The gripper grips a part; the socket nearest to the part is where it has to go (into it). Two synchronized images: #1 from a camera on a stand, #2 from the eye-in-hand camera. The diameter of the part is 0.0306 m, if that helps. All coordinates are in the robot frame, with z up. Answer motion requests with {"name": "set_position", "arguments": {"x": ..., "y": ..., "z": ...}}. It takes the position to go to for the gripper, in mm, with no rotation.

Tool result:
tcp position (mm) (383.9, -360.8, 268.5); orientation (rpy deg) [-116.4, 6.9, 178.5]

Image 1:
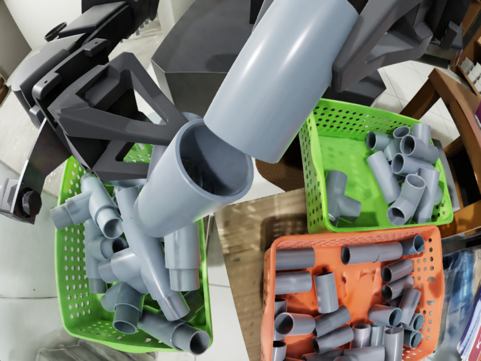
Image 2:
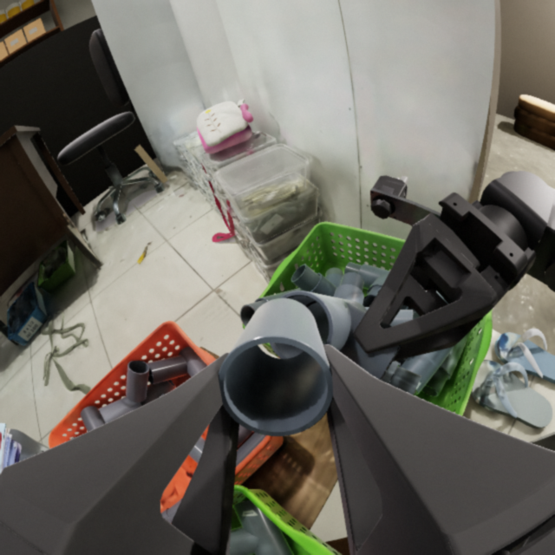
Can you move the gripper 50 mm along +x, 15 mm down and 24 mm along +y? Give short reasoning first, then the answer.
Now at (383.9, -360.8, 268.5)
Move by (50.0, 24.0, -15.0)
x: 383.9 + 50.0 = 433.9
y: -360.8 + 24.0 = -336.8
z: 268.5 - 15.0 = 253.5
So: {"name": "set_position", "arguments": {"x": 433.9, "y": -336.8, "z": 253.5}}
